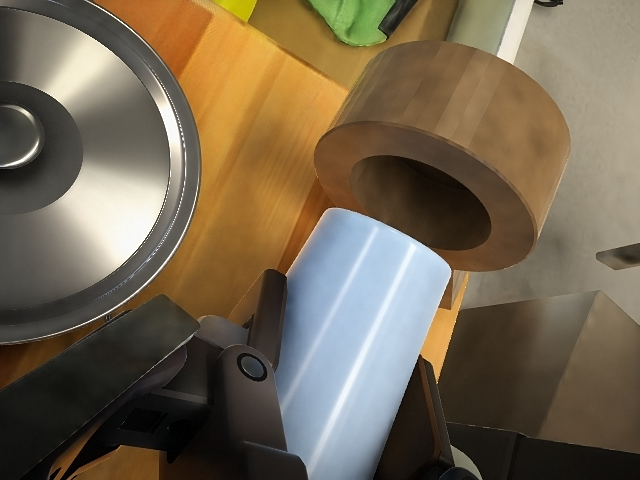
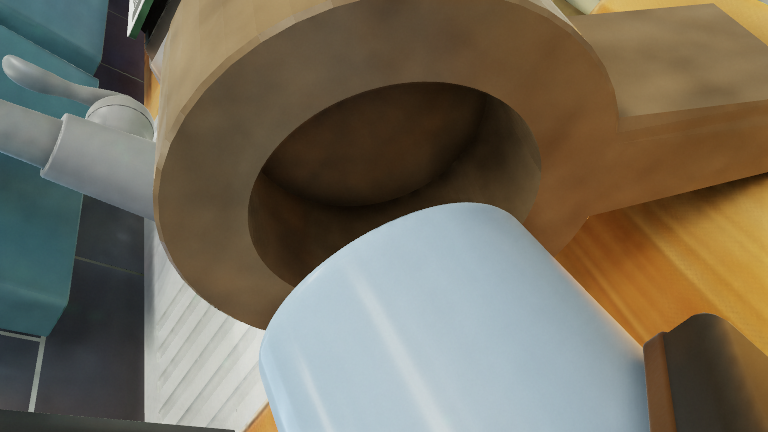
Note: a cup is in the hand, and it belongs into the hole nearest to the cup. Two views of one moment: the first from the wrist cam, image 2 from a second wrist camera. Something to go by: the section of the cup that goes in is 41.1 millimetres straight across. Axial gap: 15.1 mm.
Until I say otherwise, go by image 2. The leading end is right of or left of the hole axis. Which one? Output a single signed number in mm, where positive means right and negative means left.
-4.4
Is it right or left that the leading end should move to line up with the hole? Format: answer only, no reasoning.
right
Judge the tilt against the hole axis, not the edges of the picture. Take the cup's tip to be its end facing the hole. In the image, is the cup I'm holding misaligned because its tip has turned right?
No
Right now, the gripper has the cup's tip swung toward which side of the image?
Left
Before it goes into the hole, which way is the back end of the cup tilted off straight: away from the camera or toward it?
The back end is tilted 8° away from the camera.
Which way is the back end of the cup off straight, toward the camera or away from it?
Away from the camera, by 8°.
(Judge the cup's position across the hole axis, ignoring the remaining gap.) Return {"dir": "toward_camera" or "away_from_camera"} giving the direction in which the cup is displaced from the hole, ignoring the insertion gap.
{"dir": "away_from_camera"}
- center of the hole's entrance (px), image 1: [417, 206]
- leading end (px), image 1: [388, 239]
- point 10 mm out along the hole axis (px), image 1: [403, 234]
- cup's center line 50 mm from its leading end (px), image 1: [303, 407]
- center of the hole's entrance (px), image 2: [399, 210]
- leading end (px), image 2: [395, 304]
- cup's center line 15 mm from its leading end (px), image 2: [455, 403]
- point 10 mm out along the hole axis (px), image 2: [416, 261]
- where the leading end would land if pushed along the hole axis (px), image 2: [371, 222]
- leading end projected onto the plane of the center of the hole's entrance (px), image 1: [410, 196]
